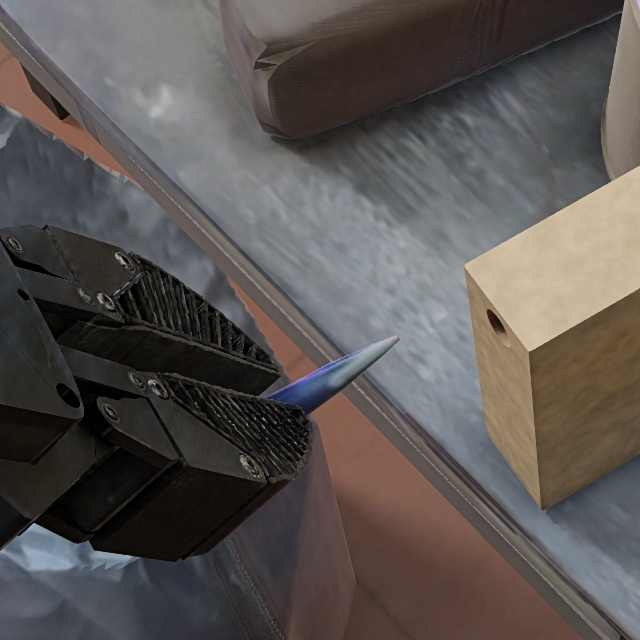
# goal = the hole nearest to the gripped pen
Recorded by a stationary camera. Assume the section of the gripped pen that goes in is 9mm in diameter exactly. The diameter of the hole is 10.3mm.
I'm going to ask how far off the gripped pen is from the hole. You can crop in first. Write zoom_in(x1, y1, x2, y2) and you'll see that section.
zoom_in(190, 190, 550, 550)
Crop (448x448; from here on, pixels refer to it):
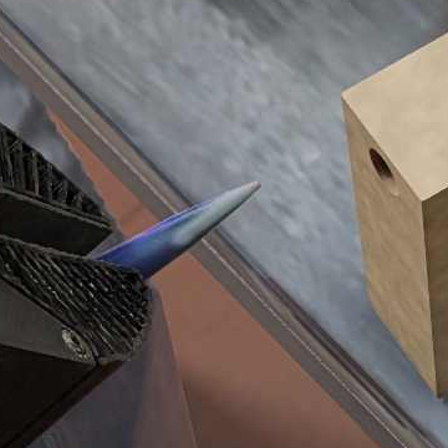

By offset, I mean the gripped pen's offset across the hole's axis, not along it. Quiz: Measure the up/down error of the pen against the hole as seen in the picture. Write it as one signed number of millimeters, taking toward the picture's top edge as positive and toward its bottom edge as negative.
+9.7 mm

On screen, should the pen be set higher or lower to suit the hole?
lower
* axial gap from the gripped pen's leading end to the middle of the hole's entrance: 21.3 mm
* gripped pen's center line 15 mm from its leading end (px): (191, 225)
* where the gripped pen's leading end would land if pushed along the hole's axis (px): (356, 128)
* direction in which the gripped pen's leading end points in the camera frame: [0.85, -0.53, 0.06]

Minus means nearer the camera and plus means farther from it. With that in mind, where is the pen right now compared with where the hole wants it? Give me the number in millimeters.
+2.2 mm

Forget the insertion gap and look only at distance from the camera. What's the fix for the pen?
Move it toward the camera.
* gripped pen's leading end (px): (259, 183)

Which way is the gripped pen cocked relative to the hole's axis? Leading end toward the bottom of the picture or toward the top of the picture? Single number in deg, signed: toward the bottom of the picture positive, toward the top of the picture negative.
-2

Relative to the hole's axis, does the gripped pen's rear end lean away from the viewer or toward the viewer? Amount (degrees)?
5° away

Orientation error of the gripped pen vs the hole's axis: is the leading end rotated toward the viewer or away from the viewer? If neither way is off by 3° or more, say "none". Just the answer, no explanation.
toward
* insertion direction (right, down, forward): [0.86, -0.48, 0.15]
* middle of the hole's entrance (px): (384, 171)
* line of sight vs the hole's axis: 77°
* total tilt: 5°
